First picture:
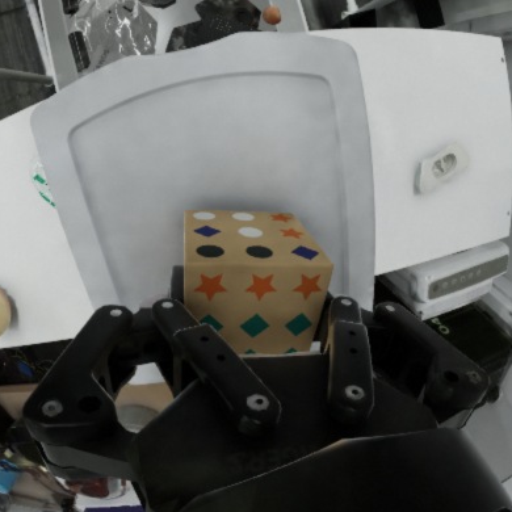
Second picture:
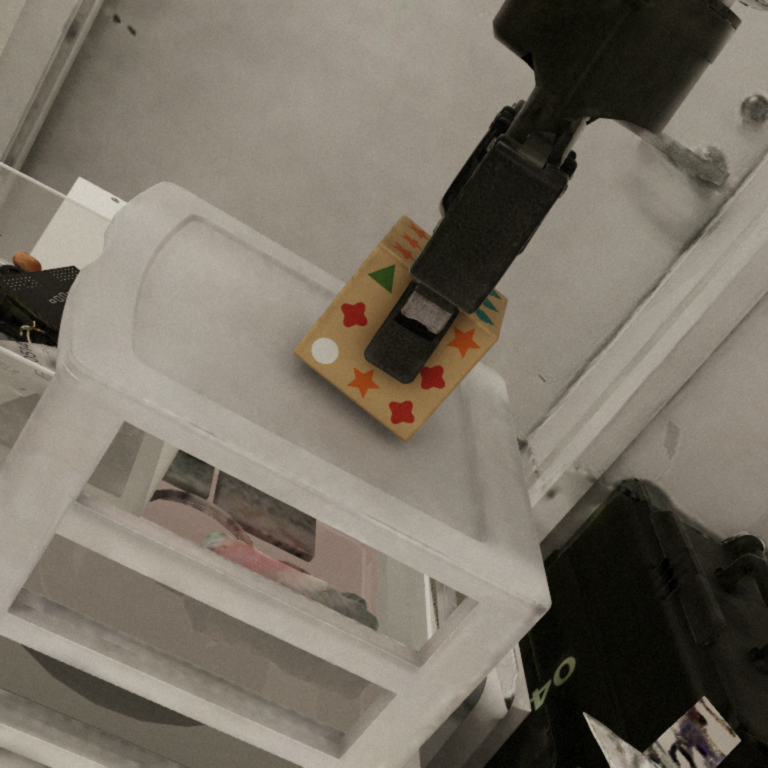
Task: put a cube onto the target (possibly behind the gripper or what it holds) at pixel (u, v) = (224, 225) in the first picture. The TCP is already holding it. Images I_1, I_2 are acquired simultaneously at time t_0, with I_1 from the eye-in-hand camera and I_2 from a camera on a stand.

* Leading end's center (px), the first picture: (235,259)
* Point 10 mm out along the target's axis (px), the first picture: (225,231)
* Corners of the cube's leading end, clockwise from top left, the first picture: (184,209), (292,212), (277,301), (183,301)
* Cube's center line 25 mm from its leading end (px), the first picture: (242,283)
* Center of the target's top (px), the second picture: (317,363)
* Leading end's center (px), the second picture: (362,375)
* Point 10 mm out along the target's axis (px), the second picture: (330,345)
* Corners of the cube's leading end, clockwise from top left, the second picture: (324,313), (425,395), (405,444), (291,353)
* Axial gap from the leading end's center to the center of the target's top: 3.8 mm
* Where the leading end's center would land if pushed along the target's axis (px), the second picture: (357,382)
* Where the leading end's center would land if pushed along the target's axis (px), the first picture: (235,256)
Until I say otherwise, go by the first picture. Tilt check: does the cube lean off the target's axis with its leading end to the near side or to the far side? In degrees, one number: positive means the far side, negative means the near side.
-4.7
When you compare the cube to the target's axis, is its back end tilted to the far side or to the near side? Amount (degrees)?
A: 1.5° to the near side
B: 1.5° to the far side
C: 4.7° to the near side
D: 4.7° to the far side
D
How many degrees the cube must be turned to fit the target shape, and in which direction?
13.8° counterclockwise
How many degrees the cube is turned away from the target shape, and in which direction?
13.8° clockwise
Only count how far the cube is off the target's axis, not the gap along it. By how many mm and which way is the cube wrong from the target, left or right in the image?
1.6 mm right
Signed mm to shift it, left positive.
1.6 mm
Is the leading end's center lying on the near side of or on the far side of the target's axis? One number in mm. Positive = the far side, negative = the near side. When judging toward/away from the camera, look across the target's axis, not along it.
+19.5
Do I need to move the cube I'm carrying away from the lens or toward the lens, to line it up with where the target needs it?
I need to move it toward the lens.
